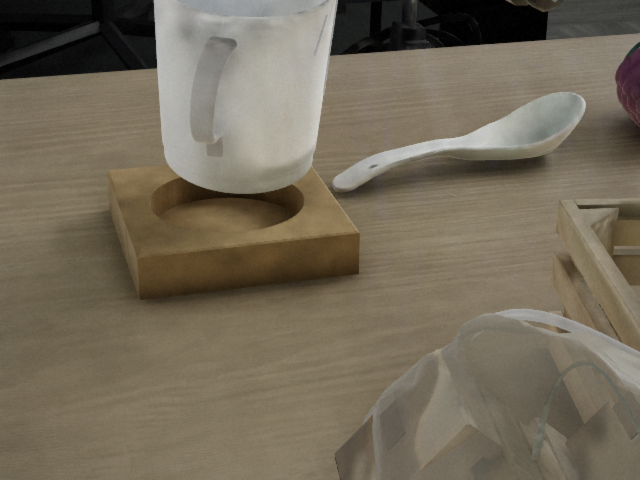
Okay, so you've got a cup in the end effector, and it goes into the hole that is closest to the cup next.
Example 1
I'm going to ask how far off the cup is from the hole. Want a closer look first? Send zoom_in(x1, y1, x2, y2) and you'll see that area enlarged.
zoom_in(0, 0, 380, 380)
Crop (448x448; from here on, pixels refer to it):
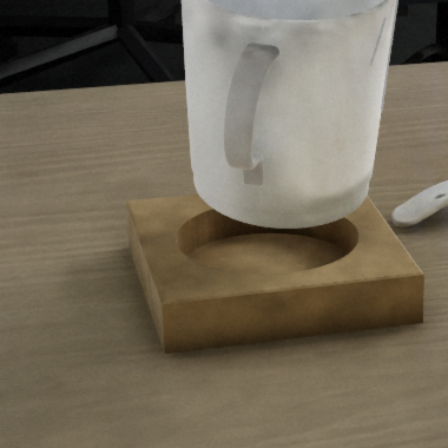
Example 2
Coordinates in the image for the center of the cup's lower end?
(281, 181)
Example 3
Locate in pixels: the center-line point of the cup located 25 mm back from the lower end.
(284, 122)
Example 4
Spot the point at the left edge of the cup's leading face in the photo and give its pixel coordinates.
(193, 179)
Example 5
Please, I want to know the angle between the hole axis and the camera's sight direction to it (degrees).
66
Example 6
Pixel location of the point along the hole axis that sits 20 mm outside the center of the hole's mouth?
(266, 185)
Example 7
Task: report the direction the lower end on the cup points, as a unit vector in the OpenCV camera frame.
[-0.07, 0.81, 0.58]
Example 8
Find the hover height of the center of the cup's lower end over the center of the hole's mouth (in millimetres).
19.3
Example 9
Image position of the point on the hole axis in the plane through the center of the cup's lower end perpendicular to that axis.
(266, 187)
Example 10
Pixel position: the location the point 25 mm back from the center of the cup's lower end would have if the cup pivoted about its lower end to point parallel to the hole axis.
(280, 117)
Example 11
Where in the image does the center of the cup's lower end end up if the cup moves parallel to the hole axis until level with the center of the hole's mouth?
(282, 229)
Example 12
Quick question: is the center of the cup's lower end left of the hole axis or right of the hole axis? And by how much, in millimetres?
5.5 mm right
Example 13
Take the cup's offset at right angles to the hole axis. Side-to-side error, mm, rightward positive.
5.5 mm
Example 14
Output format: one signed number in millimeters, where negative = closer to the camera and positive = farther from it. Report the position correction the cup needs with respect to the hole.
-5.5
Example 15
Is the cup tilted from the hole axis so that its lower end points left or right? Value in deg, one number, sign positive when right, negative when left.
-3
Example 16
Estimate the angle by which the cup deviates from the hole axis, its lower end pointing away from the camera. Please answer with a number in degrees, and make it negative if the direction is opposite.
10
